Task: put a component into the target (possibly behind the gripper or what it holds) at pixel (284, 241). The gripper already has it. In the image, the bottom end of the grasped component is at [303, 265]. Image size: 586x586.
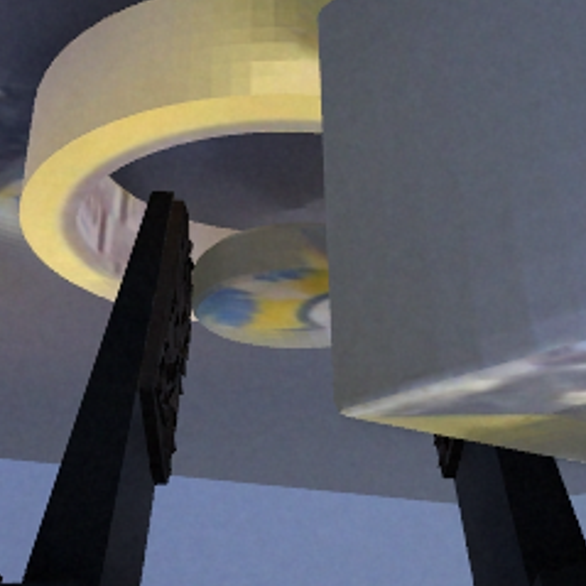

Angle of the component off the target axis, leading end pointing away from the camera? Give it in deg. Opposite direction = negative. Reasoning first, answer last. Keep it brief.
Leading end at [303, 265]
10 mm back along its center line: [303, 311]
If it were straight, that would be at [304, 311]
The difference has a component of 0.2 px further from the camera
At about 1.79 px/mm, that's 0.2 / 1.79 = 0.1 mm
Its tail end leans asin(0.1 / 10) = 1° that way, so its leading end points nearer to the camera
Final answer: -1
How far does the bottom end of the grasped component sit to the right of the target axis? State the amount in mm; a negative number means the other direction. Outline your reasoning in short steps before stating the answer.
Leading end at [303, 265], target at [284, 241]
Gap along the axis ≈ 4.9 mm
Pushed straight in, it lands at [302, 243]
Its miss has a component of 18.6 px to the right
Scale that way ≈ 4.85 px/mm
Offset = 18.6 / 4.85 = 3.8 mm
Final answer: 3.8
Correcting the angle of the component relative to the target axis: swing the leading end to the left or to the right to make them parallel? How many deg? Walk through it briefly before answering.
Leading end at [303, 265]
10 mm back along its center line: [303, 311]
If it were straight, that would be at [304, 311]
The difference has a component of 0.9 px to the left
At about 5.02 px/mm, that's 0.9 / 5.02 = 0.2 mm
Its tail end leans asin(0.2 / 10) = 1° that way, so its leading end points to the right
Final answer: left, 1 degree
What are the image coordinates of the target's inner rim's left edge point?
[81, 246]
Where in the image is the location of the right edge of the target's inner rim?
[478, 237]
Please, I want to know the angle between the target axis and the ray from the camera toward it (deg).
64 degrees
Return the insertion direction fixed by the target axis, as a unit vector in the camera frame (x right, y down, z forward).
[-0.06, -0.90, 0.43]
